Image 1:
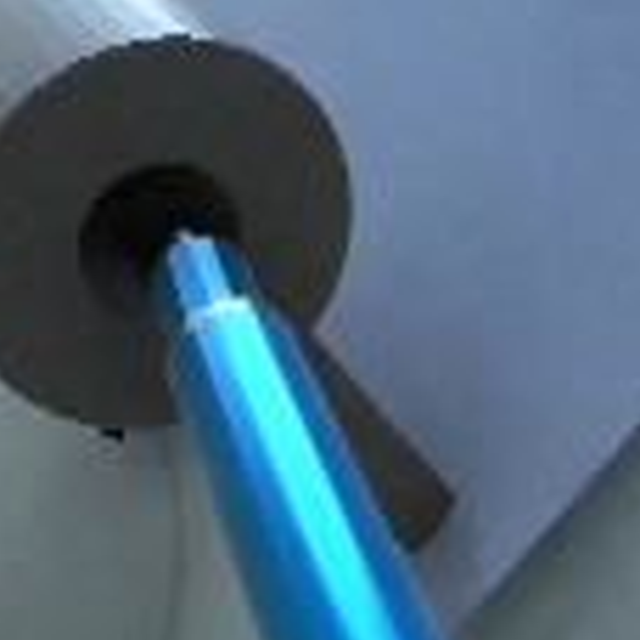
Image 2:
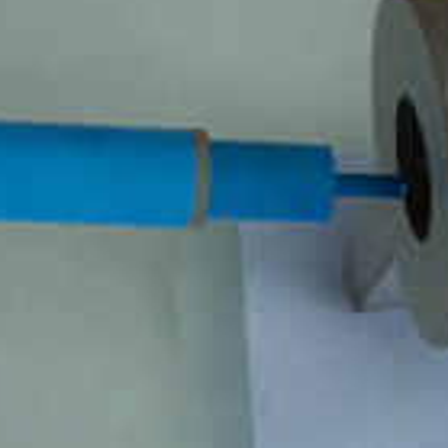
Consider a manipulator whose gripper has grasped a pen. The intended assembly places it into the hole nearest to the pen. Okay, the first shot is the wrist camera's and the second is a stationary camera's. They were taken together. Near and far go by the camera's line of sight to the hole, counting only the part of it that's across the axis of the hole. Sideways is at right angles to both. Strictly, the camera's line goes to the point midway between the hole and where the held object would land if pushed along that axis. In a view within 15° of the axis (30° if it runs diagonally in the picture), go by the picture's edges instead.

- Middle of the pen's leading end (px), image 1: (182, 236)
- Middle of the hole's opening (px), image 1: (160, 243)
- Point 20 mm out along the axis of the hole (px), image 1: (235, 333)
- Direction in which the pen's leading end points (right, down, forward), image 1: [-0.28, -0.26, 0.92]
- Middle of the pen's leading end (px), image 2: (408, 187)
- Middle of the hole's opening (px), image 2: (413, 168)
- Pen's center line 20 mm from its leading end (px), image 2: (230, 180)
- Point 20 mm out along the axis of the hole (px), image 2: (236, 190)
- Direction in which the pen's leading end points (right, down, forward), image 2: [0.99, 0.04, 0.16]
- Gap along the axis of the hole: 0.8 mm
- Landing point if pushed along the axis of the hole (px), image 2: (415, 186)
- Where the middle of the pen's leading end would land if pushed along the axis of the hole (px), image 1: (179, 233)
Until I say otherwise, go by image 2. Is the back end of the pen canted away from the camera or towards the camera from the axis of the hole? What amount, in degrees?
1.5° towards
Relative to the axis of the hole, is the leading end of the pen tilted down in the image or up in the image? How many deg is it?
9.4° down
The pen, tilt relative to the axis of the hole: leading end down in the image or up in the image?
Down
